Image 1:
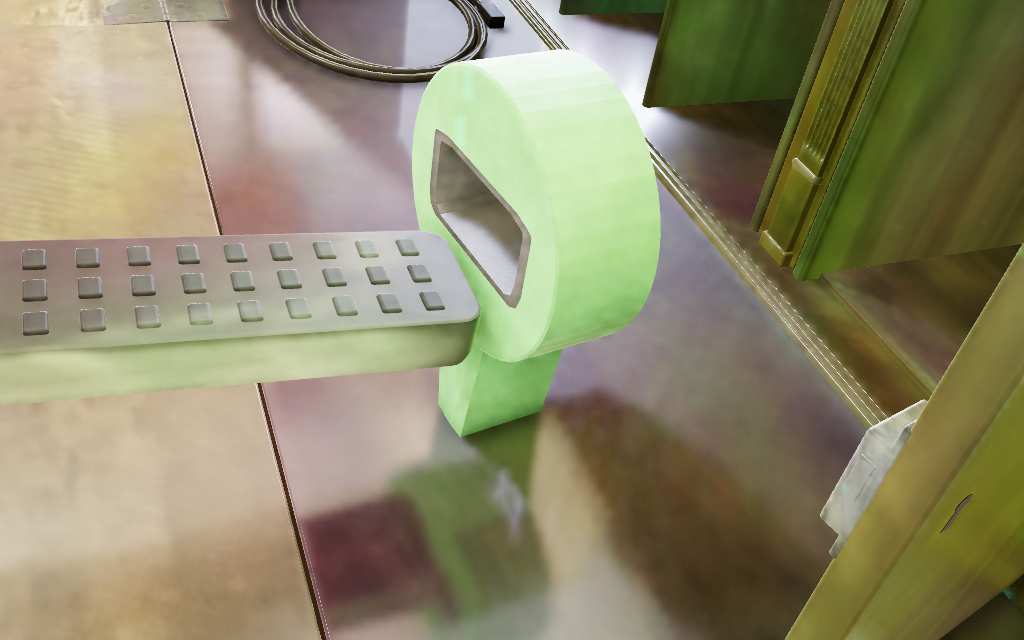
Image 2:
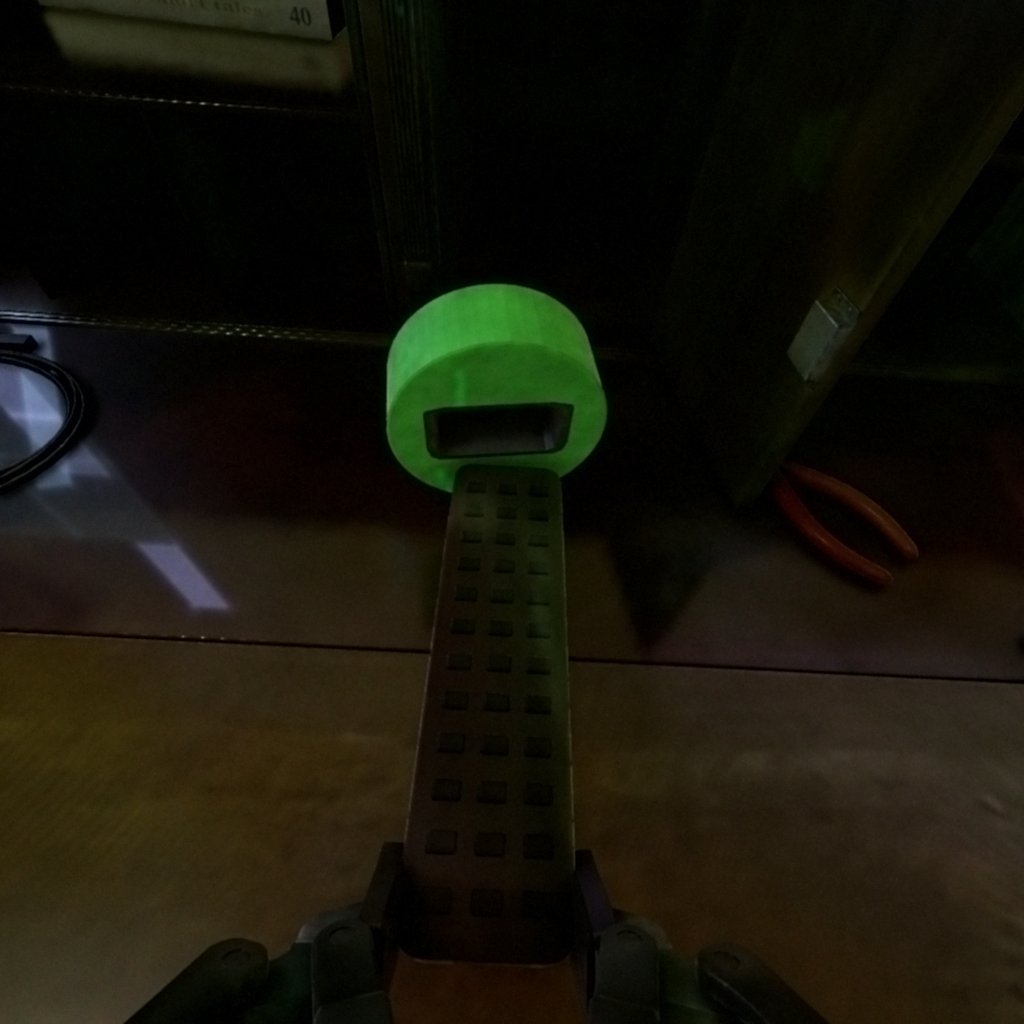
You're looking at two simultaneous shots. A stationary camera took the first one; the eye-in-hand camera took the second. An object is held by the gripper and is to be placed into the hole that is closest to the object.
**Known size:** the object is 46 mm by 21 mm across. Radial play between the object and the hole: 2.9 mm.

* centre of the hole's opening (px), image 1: (475, 216)
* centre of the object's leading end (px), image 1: (459, 295)
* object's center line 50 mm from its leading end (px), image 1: (299, 304)
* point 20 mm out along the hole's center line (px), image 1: (415, 229)
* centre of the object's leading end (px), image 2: (507, 479)
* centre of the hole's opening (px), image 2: (498, 431)
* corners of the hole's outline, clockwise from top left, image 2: (433, 411), (564, 405), (556, 449), (437, 456)
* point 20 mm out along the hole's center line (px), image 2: (503, 469)
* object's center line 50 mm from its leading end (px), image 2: (502, 571)
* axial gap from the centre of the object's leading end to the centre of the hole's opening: 4.7 mm
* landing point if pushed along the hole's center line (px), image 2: (506, 471)
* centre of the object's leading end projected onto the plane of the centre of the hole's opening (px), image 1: (472, 292)

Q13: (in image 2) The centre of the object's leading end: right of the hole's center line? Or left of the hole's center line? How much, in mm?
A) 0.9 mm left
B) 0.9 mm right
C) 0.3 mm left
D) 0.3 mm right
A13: B

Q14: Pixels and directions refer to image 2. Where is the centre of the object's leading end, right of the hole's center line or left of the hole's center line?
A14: right

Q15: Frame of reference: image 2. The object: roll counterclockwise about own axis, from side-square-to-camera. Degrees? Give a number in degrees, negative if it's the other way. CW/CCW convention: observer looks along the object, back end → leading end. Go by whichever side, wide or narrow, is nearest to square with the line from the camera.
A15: -0.9

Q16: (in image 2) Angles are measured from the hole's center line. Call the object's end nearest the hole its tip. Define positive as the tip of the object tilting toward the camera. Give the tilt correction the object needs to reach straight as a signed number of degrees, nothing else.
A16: 6.7

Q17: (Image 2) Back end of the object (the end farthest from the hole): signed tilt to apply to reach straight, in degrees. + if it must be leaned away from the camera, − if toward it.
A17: 6.7°

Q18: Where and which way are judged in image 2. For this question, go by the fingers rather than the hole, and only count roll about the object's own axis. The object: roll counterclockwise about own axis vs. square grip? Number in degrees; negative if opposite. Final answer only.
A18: 0.2

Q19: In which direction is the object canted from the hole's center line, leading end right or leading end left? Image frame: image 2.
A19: right

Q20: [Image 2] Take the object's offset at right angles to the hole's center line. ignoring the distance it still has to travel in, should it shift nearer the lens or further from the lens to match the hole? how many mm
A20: nearer the lens, 26.4 mm

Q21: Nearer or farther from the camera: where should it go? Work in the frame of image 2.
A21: nearer

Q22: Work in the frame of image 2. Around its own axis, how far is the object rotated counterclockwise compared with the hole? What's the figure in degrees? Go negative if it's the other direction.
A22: -0.6
